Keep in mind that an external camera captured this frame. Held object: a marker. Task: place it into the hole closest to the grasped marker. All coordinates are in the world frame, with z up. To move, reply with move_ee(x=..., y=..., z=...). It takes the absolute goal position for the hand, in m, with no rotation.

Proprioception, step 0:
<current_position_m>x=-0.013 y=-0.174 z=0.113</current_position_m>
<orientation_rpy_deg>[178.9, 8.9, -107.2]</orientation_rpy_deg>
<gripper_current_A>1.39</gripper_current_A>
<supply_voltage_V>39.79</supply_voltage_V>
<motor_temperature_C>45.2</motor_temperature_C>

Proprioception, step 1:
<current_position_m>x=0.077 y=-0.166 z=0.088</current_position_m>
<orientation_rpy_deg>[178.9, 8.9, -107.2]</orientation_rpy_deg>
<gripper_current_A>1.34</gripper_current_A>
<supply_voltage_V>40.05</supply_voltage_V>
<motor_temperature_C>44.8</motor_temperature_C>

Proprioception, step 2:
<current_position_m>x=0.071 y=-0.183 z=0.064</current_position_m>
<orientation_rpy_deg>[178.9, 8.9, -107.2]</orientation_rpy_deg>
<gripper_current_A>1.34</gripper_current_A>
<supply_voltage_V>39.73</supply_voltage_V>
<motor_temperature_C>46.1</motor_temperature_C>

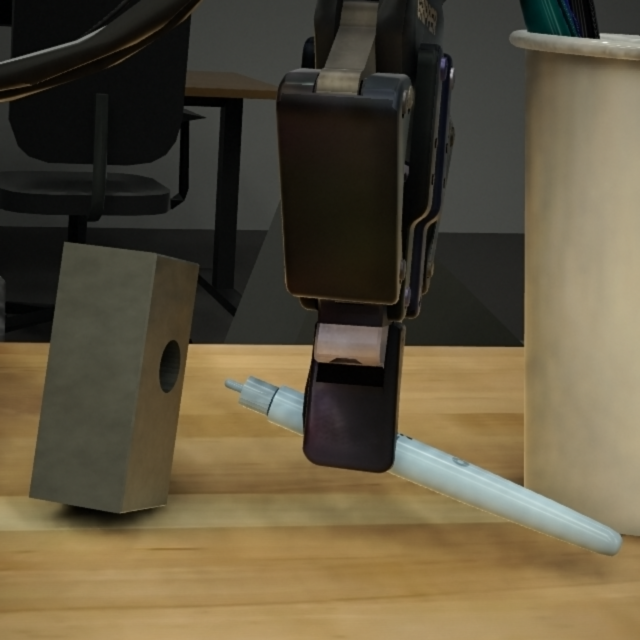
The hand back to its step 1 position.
move_ee(x=0.077, y=-0.166, z=0.088)
